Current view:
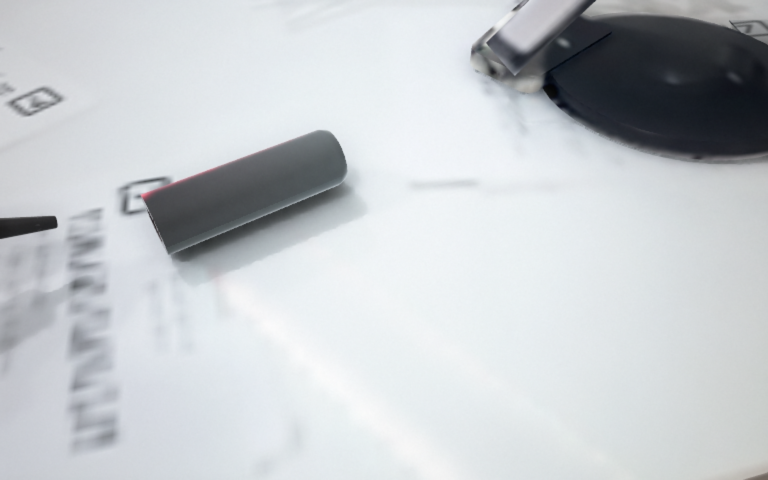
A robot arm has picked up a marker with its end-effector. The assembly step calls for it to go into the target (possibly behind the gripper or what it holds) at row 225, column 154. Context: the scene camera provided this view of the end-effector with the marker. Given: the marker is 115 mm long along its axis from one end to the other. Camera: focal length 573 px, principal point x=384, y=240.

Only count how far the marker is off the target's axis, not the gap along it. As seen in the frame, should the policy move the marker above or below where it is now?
Below
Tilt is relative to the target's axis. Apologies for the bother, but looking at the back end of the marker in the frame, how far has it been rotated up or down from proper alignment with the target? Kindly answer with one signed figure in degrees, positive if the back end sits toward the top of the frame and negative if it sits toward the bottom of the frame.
+14.4°
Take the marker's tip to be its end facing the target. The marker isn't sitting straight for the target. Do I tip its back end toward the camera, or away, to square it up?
Away
